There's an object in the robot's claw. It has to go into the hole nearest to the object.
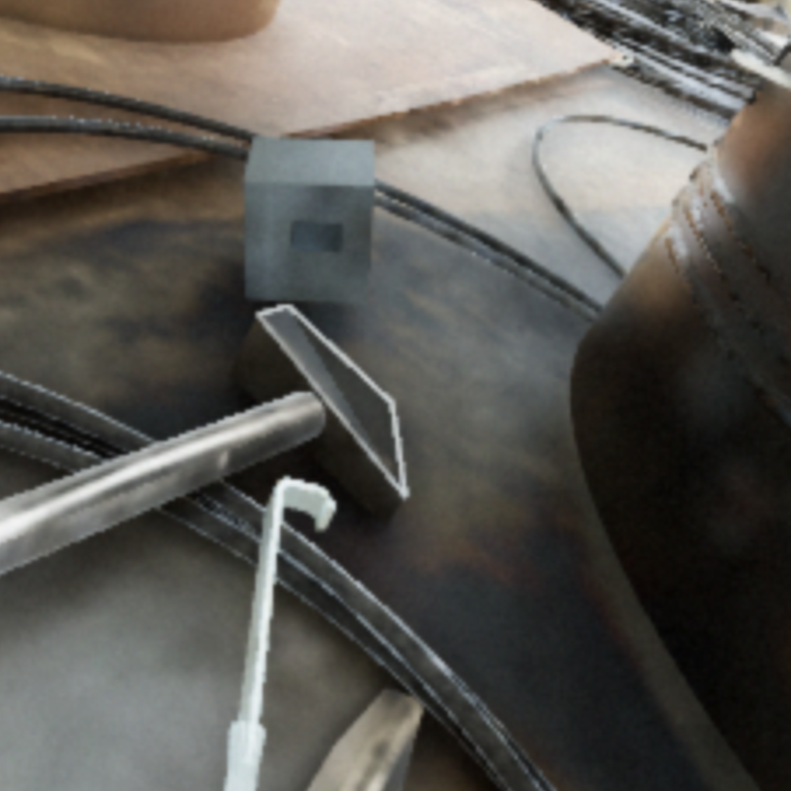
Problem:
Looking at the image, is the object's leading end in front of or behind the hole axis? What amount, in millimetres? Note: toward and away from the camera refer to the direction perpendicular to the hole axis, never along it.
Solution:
in front, 2 mm
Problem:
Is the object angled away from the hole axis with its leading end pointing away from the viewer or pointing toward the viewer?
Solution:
toward
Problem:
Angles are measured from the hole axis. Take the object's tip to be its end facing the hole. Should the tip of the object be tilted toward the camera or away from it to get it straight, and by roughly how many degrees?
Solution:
Away from the camera, 4°
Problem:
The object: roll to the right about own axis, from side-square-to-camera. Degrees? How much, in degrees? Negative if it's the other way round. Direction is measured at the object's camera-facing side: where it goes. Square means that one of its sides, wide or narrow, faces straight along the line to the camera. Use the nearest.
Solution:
15
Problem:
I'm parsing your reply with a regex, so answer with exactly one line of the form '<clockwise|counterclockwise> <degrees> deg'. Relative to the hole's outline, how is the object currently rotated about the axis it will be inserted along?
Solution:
clockwise 18 deg
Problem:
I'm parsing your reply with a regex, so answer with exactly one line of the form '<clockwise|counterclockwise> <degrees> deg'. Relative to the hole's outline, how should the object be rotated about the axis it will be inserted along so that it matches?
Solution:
counterclockwise 18 deg
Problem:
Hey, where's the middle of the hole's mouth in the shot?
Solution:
(315, 237)
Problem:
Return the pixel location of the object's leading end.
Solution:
(301, 492)
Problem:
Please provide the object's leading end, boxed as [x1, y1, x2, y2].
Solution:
[272, 474, 330, 509]
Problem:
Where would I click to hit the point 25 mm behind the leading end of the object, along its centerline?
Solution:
(293, 575)
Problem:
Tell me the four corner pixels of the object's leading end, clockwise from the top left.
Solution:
(282, 474), (330, 488), (319, 509), (272, 496)
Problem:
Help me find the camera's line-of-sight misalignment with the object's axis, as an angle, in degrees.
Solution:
47 degrees
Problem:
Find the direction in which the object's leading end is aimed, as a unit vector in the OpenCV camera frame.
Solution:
[0.08, -0.62, 0.78]
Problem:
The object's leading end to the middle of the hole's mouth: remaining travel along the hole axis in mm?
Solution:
Hard to tell from this far: about 112 to 147 mm. A closer look would help.
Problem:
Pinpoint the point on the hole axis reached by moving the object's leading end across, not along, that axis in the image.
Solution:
(298, 497)
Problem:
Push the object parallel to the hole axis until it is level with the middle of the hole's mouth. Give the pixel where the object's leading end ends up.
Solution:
(317, 233)
